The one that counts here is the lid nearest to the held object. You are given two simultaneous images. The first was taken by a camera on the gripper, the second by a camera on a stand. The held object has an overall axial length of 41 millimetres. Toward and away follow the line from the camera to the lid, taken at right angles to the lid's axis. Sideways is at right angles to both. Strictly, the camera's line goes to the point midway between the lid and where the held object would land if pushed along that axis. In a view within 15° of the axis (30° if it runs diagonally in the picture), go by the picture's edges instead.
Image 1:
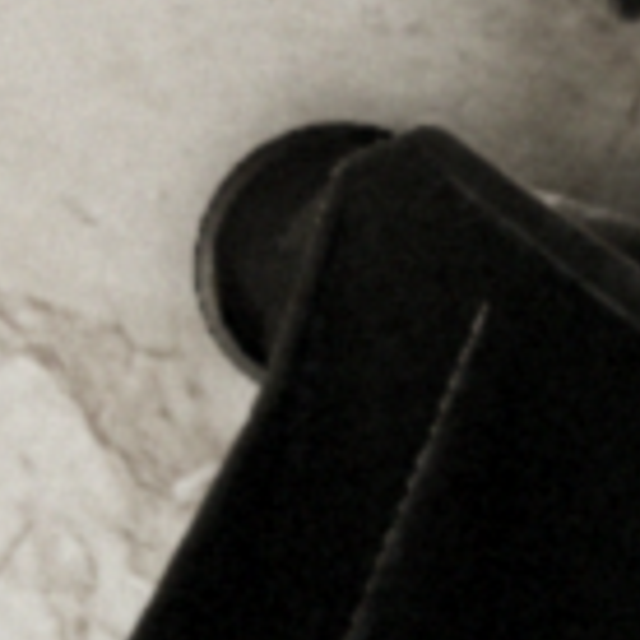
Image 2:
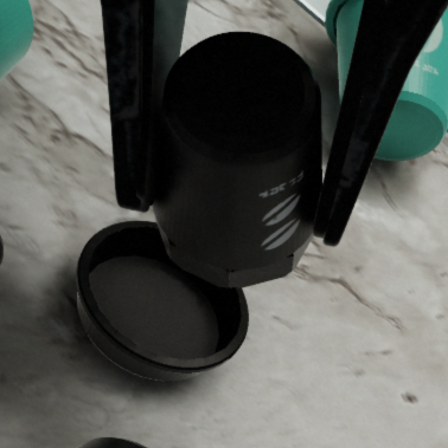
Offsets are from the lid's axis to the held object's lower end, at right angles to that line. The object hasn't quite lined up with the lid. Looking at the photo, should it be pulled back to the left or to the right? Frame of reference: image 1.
It should be pulled back to the right.
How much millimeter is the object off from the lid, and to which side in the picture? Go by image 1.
2 mm to the left
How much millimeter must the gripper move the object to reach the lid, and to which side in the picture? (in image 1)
2 mm to the right
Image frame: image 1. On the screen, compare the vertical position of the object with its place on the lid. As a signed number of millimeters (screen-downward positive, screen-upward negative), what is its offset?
-3 mm
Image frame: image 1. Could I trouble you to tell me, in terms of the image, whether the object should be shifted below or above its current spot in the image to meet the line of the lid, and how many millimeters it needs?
Below, 3 mm
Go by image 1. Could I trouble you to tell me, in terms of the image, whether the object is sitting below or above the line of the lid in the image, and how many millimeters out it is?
Above, 3 mm
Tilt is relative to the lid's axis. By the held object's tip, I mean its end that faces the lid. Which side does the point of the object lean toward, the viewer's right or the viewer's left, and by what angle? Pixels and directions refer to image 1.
The viewer's left, 26°
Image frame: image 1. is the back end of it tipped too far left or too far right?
right
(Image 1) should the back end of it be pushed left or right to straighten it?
left
